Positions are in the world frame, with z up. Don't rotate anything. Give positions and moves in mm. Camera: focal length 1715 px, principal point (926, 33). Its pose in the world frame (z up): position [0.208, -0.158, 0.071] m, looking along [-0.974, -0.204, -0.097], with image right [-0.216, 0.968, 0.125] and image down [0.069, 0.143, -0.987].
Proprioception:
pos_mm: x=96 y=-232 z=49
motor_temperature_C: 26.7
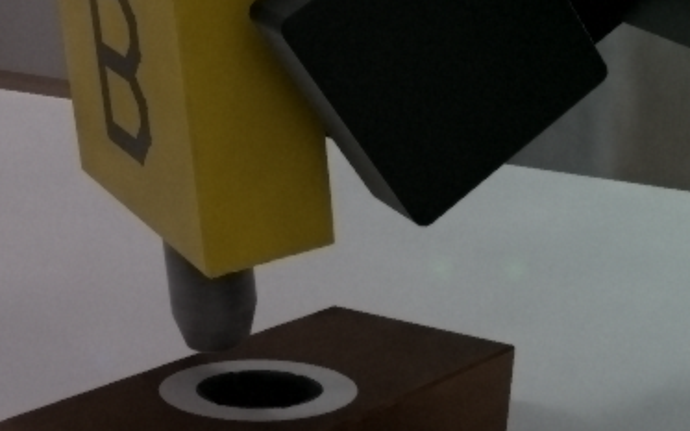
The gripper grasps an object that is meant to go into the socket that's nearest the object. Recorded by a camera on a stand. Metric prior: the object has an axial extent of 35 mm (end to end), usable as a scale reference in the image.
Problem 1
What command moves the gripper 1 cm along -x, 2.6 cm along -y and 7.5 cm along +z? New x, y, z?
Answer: x=86 y=-258 z=124
